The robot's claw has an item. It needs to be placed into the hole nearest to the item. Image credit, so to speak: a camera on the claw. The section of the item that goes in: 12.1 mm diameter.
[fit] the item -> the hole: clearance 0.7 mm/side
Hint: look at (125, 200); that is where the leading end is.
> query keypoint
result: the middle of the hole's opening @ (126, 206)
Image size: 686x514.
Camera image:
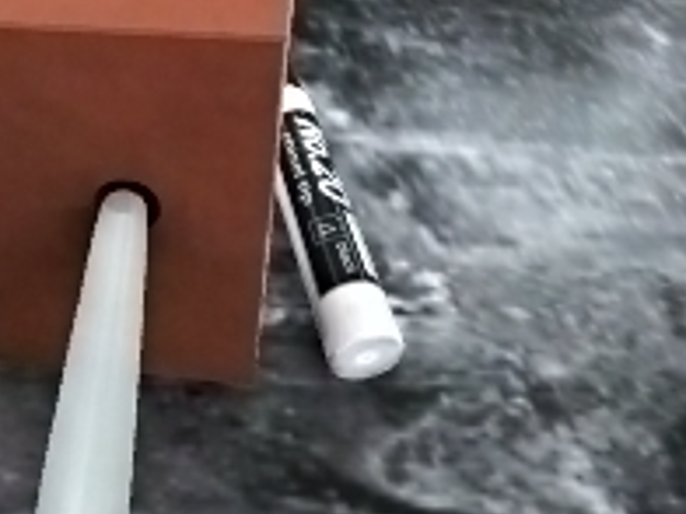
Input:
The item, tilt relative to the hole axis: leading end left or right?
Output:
left
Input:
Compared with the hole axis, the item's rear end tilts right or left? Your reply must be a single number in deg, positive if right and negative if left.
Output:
3.6
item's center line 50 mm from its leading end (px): (96, 404)
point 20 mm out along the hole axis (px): (109, 279)
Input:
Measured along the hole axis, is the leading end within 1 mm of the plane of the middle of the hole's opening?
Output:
yes
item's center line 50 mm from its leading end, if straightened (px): (78, 402)
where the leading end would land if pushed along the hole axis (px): (125, 199)
